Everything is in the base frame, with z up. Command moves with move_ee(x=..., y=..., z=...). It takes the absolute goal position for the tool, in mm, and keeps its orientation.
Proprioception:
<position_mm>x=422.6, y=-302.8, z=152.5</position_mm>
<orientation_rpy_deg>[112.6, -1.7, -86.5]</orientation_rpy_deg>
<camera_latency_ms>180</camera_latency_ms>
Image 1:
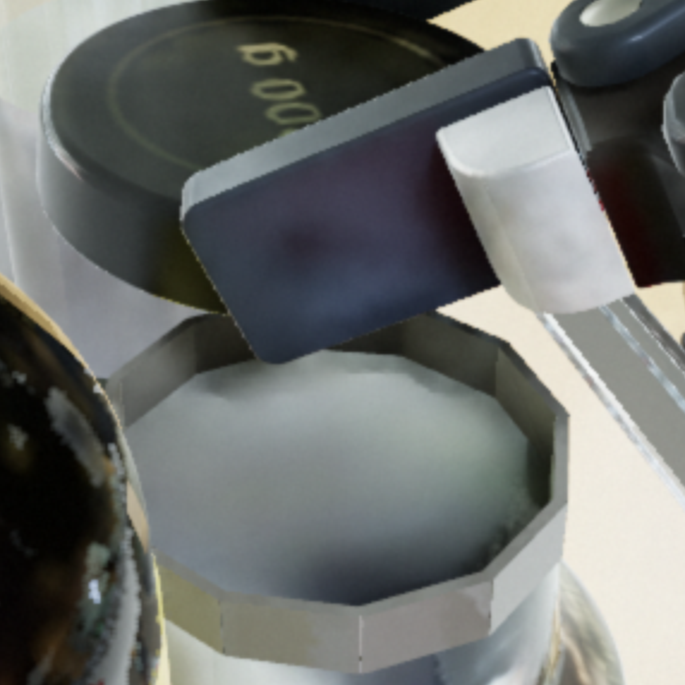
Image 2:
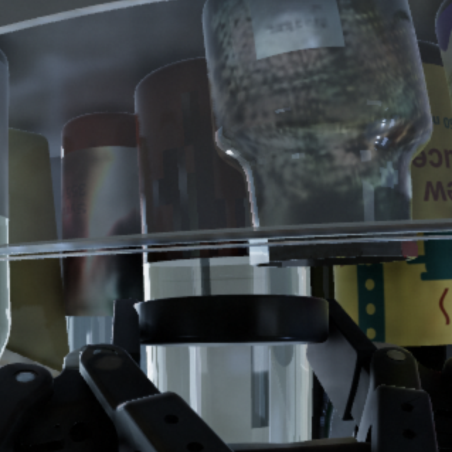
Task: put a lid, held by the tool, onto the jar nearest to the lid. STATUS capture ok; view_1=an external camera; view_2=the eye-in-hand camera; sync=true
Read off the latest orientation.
[112.6, -1.7, -86.5]

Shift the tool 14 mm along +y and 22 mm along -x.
move_ee(x=400.6, y=-288.8, z=152.5)
